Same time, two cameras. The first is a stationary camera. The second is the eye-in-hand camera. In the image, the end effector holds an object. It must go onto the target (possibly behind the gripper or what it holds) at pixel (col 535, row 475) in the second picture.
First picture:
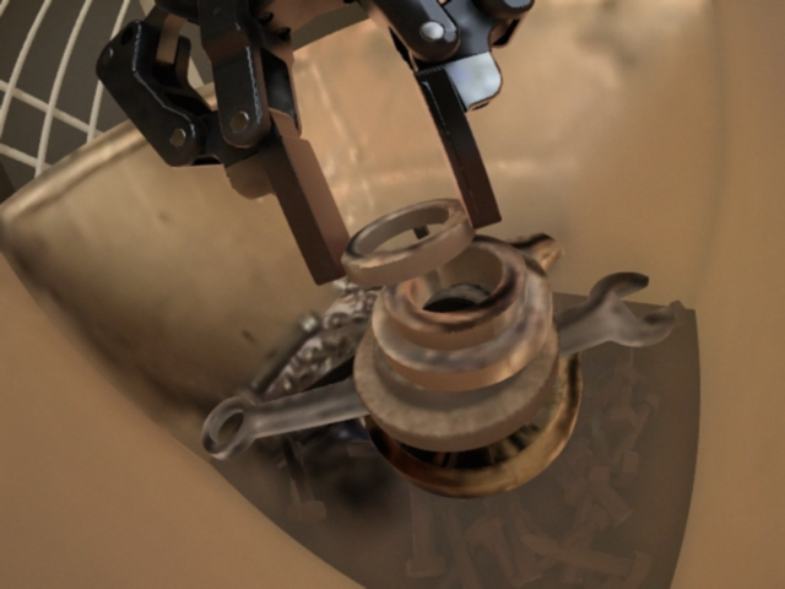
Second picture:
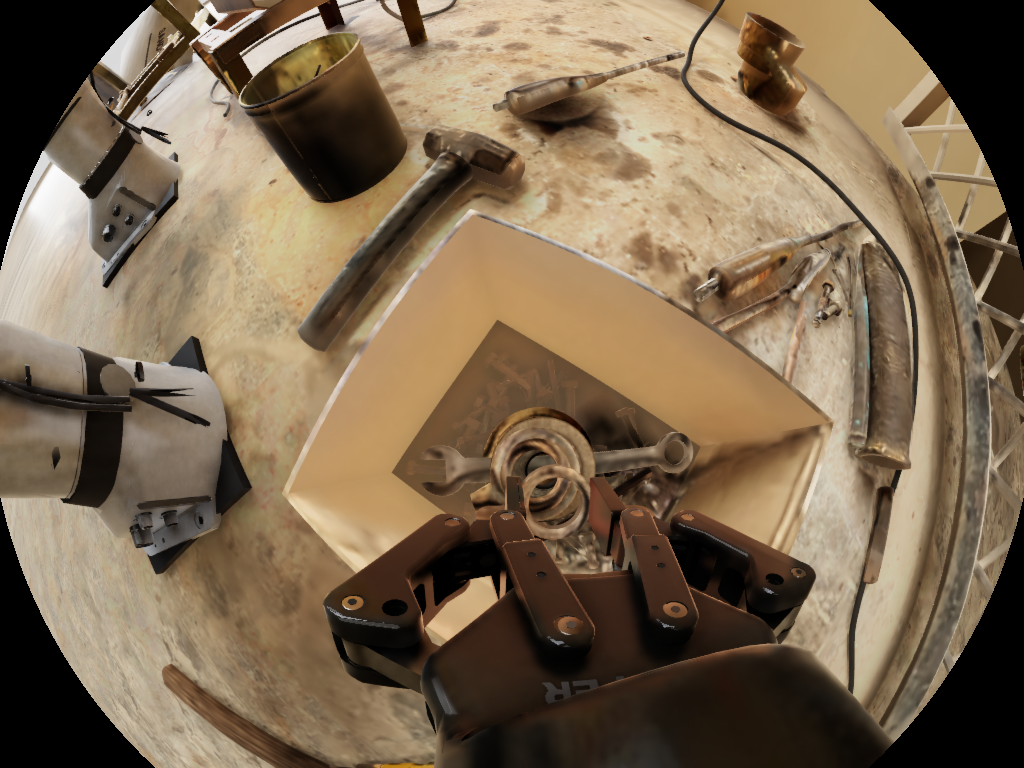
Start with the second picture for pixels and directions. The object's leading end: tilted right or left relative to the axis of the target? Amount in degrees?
left, 4 degrees

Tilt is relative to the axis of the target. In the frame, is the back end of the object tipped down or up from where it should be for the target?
down

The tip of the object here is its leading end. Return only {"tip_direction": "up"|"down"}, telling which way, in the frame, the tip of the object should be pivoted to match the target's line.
{"tip_direction": "down"}

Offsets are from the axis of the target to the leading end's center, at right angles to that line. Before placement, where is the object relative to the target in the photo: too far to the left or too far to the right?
It's too far to the right.

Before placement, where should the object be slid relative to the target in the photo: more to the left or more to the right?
It should be slid more to the left.

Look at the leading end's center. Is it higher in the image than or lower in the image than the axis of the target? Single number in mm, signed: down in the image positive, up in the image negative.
12.2
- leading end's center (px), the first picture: (410, 246)
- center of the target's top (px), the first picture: (453, 272)
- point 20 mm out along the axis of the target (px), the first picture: (432, 197)
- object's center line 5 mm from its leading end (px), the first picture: (402, 230)
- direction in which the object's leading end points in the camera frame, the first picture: [0.38, 0.80, 0.47]
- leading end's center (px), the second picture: (553, 501)
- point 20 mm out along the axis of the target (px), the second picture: (536, 478)
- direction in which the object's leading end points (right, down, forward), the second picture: [-0.04, 0.06, 1.00]
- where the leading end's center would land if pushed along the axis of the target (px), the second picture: (553, 500)
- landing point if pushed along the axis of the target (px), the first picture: (413, 256)

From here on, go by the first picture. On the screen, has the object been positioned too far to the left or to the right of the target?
It has been positioned too far to the left.
